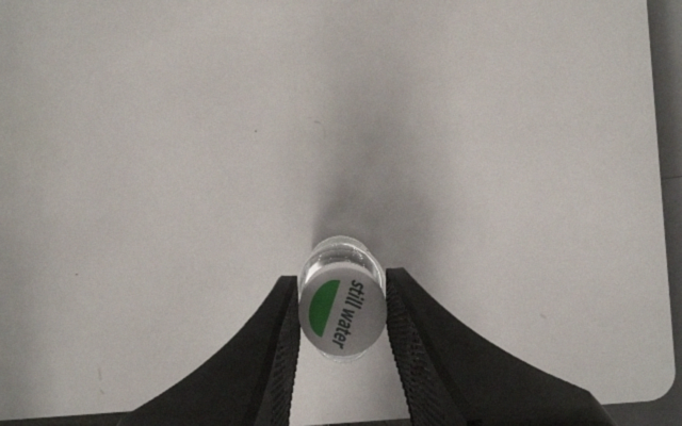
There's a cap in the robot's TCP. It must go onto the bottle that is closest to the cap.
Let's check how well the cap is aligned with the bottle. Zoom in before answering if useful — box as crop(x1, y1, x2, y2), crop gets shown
crop(230, 160, 460, 390)
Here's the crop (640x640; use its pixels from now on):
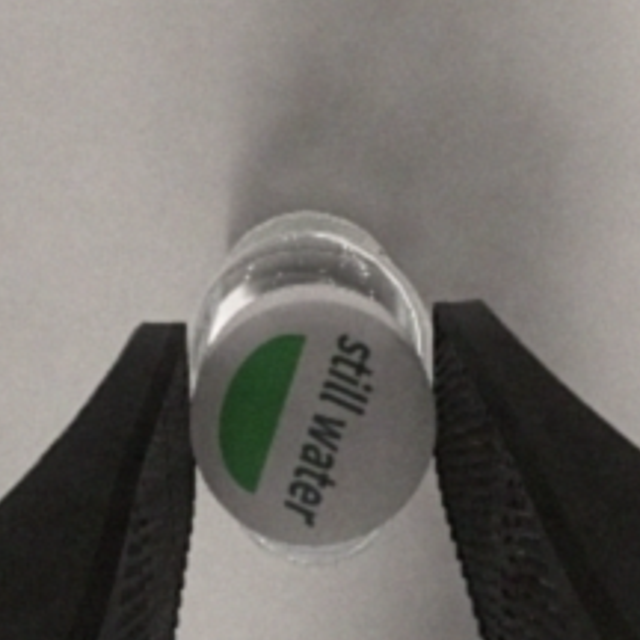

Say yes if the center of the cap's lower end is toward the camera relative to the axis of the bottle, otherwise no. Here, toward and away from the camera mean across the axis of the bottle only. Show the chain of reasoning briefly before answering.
Leading end at [312, 398], bottle at [315, 482]
Gap along the axis ≈ 11.6 mm
Pushed straight on, it lands at [311, 378]
Its miss has a component of 104.1 px toward the camera
Scale that way ≈ 6.76 px/mm
Offset = 104.1 / 6.76 = 15.4 mm
Final answer: Yes

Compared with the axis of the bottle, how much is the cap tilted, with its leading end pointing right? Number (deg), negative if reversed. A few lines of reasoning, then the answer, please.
Leading end at [312, 398]
10 mm back along its center line: [313, 420]
If it were straight, that would be at [313, 419]
The difference has a component of 0.3 px left
At about 7.98 px/mm, that's 0.3 / 7.98 = 0.0 mm
Its back end leans asin(0.0 / 10) = 0° that way
Final answer: 0
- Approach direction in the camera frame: [-0.01, 0.01, 1.00]
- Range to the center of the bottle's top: 14.7 cm
